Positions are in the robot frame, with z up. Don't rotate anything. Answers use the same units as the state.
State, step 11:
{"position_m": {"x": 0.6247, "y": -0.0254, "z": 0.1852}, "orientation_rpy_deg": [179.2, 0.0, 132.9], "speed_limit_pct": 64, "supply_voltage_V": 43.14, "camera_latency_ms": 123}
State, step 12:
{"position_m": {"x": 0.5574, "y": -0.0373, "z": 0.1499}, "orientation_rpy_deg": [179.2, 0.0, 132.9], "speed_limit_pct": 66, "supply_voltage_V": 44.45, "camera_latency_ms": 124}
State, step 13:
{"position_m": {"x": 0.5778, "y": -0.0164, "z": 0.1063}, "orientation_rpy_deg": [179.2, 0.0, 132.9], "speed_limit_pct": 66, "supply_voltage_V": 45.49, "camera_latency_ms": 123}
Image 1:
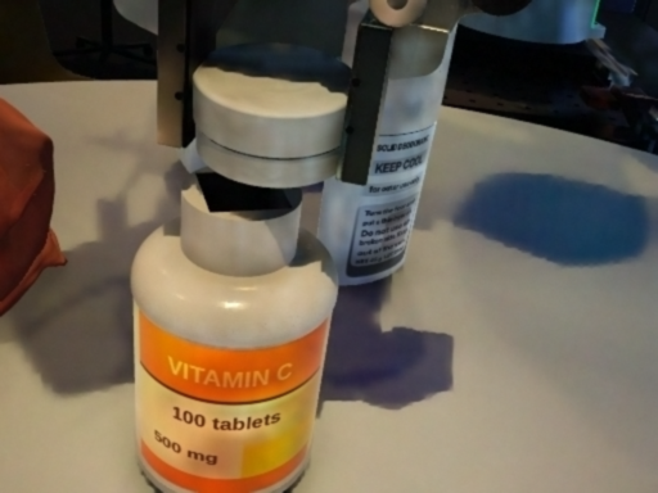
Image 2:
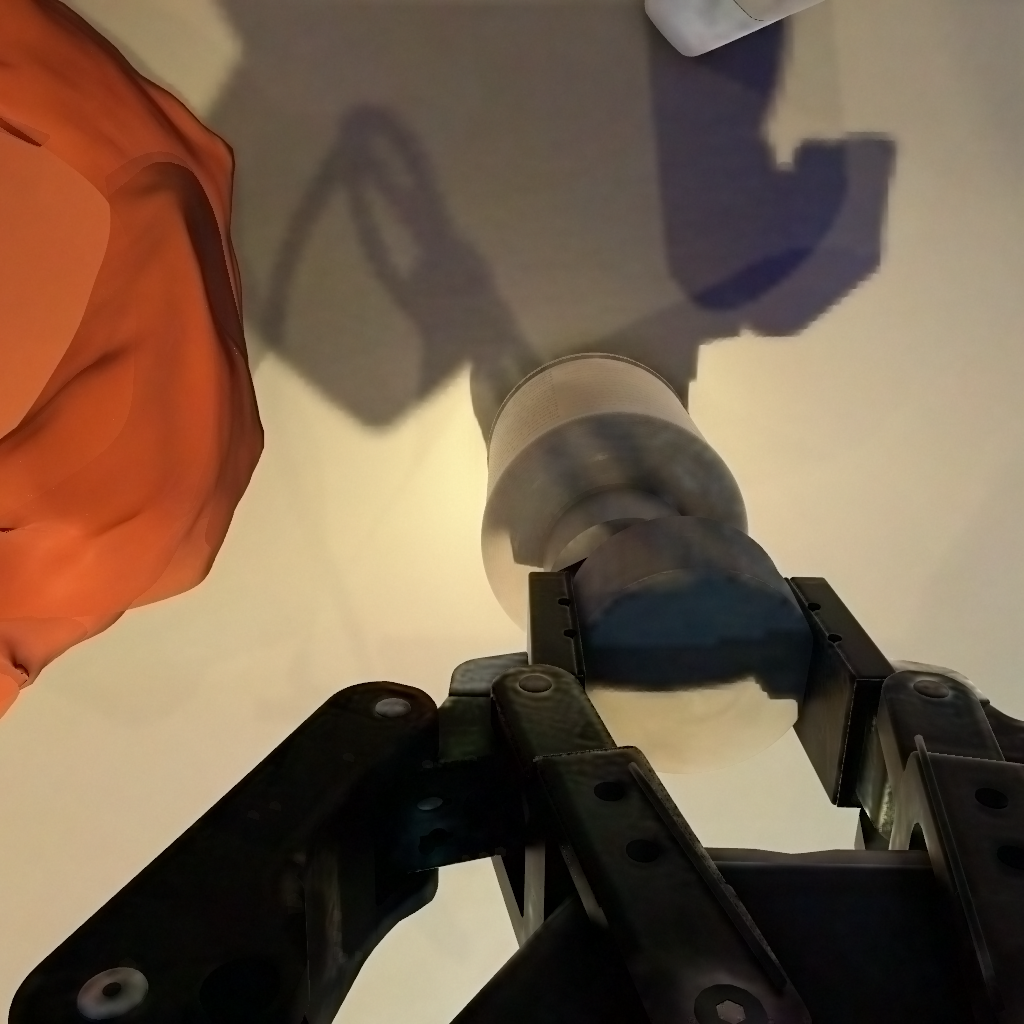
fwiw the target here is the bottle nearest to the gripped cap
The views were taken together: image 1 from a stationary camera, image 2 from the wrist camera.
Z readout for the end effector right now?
0.1063 m
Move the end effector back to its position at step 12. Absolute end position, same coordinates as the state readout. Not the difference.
{"x": 0.5574, "y": -0.0373, "z": 0.1499}
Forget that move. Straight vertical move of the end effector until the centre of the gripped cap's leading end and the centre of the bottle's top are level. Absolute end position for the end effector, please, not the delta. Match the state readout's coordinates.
{"x": 0.5778, "y": -0.0164, "z": 0.0934}
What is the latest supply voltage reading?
45.49 V
